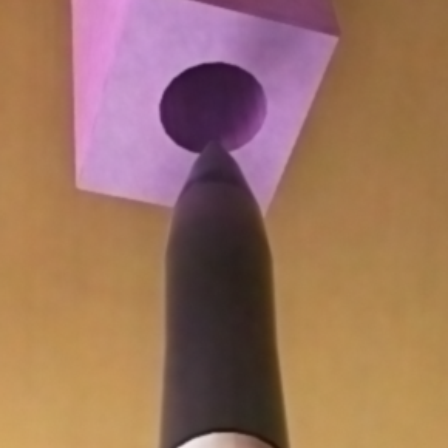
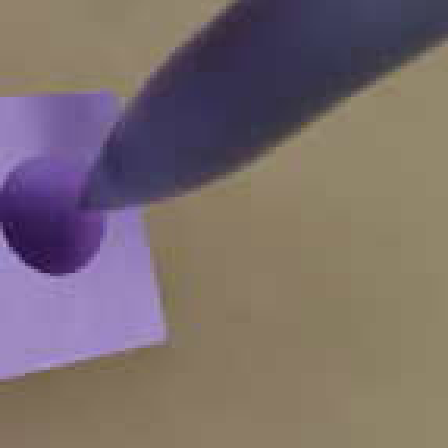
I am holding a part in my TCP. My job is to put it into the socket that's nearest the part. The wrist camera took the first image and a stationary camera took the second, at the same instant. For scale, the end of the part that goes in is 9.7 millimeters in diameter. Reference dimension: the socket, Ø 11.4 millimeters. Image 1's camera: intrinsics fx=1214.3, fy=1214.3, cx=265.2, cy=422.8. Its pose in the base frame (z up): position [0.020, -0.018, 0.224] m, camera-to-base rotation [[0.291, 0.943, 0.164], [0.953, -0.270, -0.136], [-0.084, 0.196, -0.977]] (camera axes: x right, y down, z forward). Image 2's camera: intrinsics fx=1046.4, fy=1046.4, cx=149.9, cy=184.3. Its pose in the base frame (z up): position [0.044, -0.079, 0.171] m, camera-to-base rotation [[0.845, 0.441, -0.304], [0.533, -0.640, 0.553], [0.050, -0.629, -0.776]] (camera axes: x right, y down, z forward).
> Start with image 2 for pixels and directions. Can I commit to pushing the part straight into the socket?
No. Tilt the part's rear end 8° toward the bottom of the picture and 5° further from the camera, pivoting on its leading end. Then push it straight in.

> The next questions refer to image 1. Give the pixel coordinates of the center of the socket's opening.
(213, 110)

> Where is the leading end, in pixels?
(214, 146)

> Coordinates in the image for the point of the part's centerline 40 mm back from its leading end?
(222, 388)

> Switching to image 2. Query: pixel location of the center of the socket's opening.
(53, 214)

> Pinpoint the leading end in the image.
(85, 204)

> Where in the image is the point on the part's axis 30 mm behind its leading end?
(270, 65)

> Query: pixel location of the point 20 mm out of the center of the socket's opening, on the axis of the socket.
(180, 165)

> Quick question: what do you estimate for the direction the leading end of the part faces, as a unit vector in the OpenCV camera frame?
[-0.45, 0.31, 0.84]

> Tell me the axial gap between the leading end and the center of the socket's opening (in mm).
6.2 mm

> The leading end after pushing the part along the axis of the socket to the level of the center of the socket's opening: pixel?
(50, 217)

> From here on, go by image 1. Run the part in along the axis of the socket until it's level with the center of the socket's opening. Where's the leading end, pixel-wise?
(209, 111)

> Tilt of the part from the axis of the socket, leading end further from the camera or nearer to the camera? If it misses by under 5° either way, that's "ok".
further

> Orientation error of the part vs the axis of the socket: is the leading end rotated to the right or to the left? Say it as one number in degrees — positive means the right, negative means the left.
3
